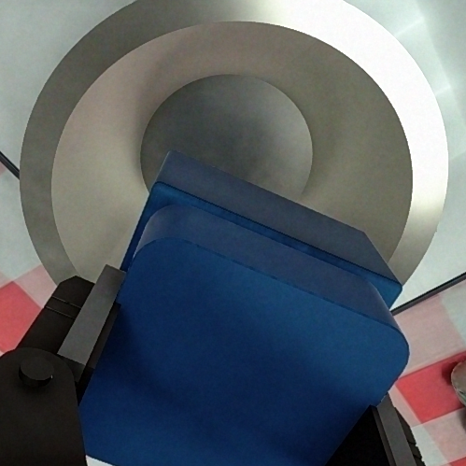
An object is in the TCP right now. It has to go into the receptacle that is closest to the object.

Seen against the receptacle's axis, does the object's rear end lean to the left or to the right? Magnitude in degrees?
left, 1°
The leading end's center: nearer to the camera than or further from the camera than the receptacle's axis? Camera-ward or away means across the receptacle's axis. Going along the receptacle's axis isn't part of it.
further
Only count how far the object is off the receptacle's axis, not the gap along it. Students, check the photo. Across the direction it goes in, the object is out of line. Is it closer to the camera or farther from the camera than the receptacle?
Farther
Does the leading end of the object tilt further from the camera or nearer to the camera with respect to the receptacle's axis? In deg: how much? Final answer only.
further, 10°
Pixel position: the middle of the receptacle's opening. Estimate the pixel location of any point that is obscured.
[228, 214]
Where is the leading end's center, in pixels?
[225, 279]
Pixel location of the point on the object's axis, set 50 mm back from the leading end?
[226, 374]
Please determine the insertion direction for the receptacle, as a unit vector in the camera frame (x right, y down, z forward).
[0.04, -0.56, 0.83]
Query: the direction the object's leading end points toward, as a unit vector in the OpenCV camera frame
[0.07, -0.41, 0.91]
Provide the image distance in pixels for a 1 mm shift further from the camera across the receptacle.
2.7
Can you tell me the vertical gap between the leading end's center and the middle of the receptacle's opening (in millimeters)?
16 mm
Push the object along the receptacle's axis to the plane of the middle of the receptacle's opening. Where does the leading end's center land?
[224, 252]
